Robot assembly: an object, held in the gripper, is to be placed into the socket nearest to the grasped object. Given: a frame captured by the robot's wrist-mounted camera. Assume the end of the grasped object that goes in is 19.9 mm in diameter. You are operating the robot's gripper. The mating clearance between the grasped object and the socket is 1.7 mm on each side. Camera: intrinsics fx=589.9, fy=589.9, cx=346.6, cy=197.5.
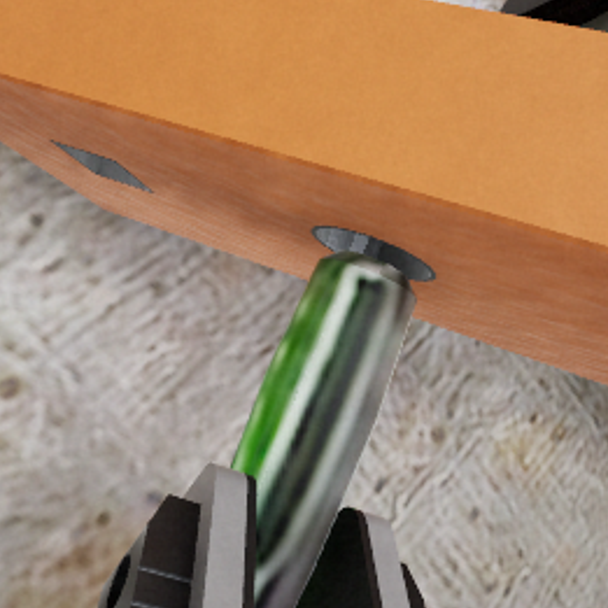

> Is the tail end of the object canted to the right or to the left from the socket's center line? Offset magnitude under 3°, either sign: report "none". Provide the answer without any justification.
none

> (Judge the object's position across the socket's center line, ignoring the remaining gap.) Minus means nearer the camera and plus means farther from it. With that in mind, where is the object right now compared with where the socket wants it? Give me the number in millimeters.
-3.0 mm

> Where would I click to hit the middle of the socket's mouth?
[372, 254]

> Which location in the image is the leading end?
[372, 266]

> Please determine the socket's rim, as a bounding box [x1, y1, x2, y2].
[315, 227, 431, 279]

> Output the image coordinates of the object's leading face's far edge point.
[369, 273]

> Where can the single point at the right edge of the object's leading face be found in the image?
[415, 283]

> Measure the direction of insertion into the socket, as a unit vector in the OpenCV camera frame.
[0.36, -0.88, 0.30]

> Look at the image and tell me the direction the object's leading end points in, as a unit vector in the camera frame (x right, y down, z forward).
[0.38, -0.88, 0.29]

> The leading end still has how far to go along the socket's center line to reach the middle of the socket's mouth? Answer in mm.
2.7 mm

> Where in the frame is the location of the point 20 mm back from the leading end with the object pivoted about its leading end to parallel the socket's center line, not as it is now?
[333, 371]

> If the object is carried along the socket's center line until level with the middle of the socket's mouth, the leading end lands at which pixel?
[377, 252]

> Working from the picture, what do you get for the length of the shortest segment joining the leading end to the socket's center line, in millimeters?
3.1 mm

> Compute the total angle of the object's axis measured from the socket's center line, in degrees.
1°
